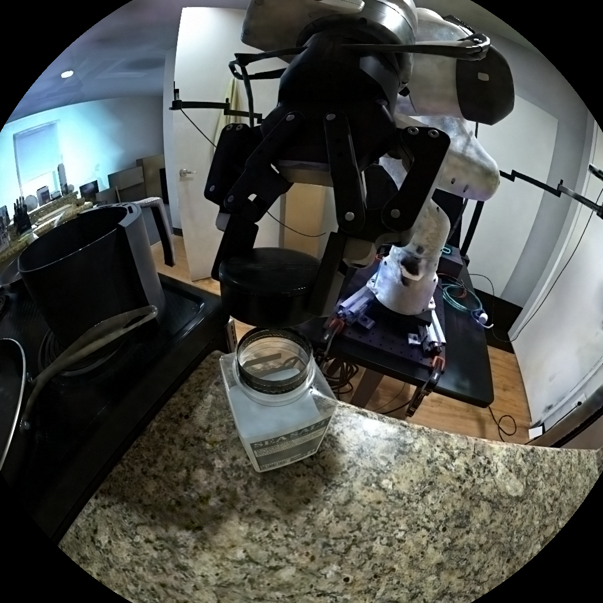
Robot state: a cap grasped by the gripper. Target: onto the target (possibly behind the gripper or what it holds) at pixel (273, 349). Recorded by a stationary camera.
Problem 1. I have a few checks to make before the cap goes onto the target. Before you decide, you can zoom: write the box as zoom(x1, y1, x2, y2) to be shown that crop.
zoom(190, 230, 400, 440)
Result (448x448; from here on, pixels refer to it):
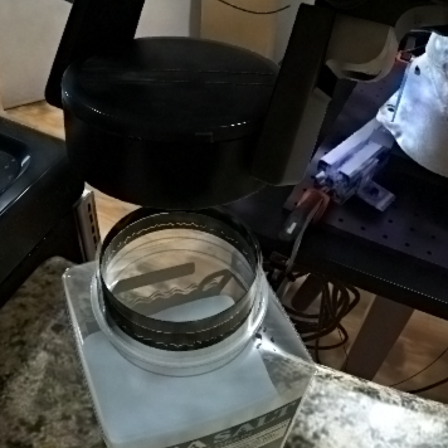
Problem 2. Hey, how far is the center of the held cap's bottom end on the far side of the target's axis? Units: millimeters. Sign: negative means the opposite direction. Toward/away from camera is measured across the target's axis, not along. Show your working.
Lower end at (175, 143), target at (178, 254)
Gap along the axis ≈ 35.2 mm
Pushed straight on, it lands at (176, 237)
Its miss has a component of 17.1 px to the far side
Scale that way ≈ 2.56 px/mm
Offset = 17.1 / 2.56 = 6.7 mm
Final answer: 6.7
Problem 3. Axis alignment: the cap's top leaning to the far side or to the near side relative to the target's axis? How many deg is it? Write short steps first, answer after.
If it were straight, the cap would be seen about 53° from end-on
It's seen about 59° from end-on
Its top leans 59 - 53 = 6° to the far side, so its lower end points to the near side
Final answer: Far side, 6°
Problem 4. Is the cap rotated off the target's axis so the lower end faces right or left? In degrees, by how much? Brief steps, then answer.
Lower end at (175, 143)
10 mm back along its center line: (177, 108)
If it were straight, that would be at (175, 110)
The difference has a component of 1.6 px right
At about 4.15 px/mm, that's 1.6 / 4.15 = 0.4 mm
Its top leans asin(0.4 / 10) = 2° that way, so its lower end points left
Final answer: Left, 2°
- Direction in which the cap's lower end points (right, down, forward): [-0.10, 0.85, 0.52]
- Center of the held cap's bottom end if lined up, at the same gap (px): (177, 160)
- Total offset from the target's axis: 6.7 mm
